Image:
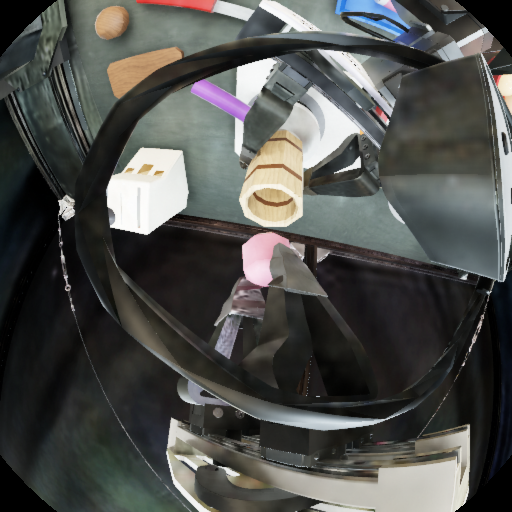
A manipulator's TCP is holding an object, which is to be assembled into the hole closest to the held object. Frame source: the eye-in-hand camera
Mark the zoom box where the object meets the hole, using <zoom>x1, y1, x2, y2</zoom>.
<zoom>200, 170, 330, 300</zoom>
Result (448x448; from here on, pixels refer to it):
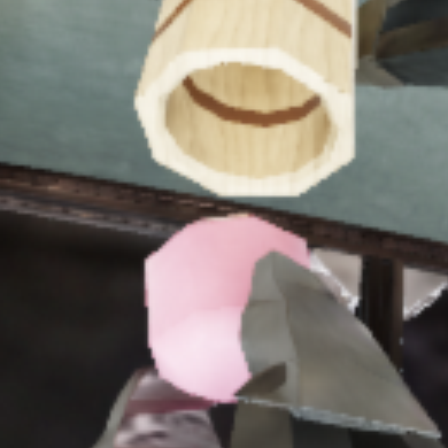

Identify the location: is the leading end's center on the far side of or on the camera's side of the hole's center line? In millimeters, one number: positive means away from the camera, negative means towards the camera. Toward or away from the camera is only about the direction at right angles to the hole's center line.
-0.4

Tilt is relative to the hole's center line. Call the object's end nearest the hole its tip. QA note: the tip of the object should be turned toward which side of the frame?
Right

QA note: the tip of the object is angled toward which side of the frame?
Left

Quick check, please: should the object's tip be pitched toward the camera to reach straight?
Yes

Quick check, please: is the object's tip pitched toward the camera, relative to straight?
No

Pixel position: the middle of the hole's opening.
x=246, y=130

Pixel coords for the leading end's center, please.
x=225, y=249

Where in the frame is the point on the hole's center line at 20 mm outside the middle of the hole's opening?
x=234, y=208

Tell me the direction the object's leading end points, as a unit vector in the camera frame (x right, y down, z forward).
[-0.07, -0.83, 0.55]

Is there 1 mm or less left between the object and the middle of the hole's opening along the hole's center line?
no

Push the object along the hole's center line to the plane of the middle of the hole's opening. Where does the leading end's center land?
x=244, y=128
